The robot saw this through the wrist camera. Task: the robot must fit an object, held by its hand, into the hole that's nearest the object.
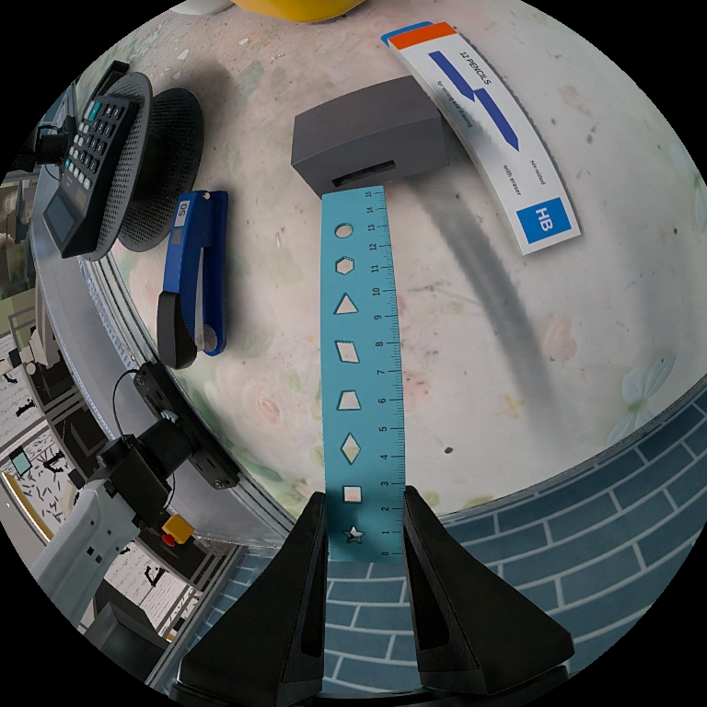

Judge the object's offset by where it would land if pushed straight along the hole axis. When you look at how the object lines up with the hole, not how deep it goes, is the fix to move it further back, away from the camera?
Yes
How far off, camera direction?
4.1 mm too close to the camera.
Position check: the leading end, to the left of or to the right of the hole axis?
Left
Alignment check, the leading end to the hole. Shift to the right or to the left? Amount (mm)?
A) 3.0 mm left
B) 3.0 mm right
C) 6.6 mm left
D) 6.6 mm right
D
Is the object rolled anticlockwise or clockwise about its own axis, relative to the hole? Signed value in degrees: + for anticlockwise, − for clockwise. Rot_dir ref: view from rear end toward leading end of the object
-11
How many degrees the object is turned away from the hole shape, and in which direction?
11° clockwise
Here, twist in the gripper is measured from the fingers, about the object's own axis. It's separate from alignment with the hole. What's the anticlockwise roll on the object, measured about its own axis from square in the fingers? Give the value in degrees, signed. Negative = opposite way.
11
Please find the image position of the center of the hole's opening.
[363, 173]
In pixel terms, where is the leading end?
[352, 190]
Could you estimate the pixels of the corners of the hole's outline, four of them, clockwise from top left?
[330, 180], [393, 159], [396, 168], [335, 187]
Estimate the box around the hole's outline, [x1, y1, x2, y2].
[330, 159, 396, 187]
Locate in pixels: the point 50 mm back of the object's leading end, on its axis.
[356, 282]
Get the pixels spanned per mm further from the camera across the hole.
1.4
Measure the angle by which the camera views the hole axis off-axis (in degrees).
41°
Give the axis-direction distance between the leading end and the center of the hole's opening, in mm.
15.9 mm
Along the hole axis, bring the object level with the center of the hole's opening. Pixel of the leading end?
[349, 169]
